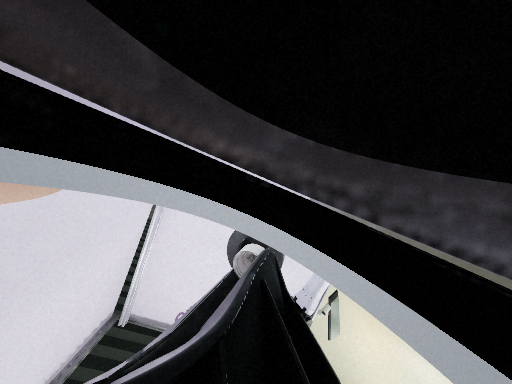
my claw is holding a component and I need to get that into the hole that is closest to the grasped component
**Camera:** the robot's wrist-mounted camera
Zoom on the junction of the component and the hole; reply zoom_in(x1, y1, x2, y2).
zoom_in(220, 200, 320, 300)
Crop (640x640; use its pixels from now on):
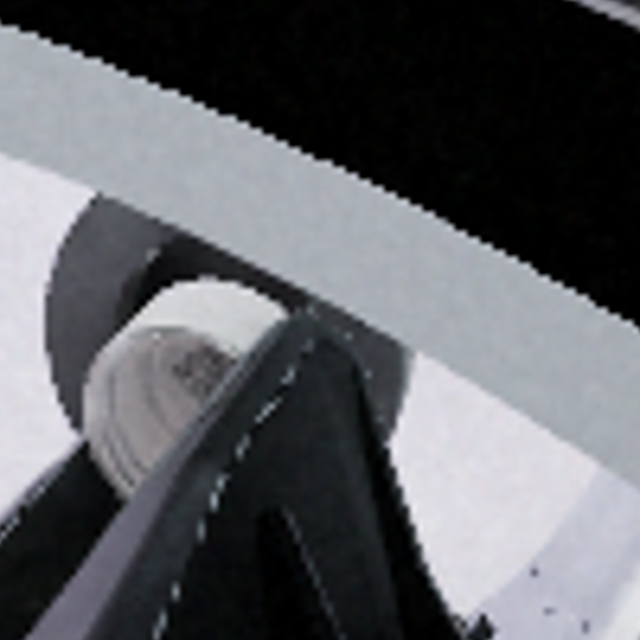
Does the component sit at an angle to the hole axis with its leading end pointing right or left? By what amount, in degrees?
3.1° right
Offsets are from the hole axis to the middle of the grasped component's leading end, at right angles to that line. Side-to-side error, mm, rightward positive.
5.0 mm
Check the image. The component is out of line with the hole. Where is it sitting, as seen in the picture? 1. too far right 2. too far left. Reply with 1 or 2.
1
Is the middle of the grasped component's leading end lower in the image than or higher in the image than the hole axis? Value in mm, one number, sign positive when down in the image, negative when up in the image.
+0.7
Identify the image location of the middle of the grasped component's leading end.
[227, 374]
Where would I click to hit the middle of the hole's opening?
[213, 343]
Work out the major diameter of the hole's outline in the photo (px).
228
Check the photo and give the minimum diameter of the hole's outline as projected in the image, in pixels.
199
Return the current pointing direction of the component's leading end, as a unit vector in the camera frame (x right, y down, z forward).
[0.35, -0.18, 0.92]
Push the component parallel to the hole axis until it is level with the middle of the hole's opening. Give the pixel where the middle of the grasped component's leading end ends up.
[245, 352]
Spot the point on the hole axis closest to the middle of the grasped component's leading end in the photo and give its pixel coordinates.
[193, 365]
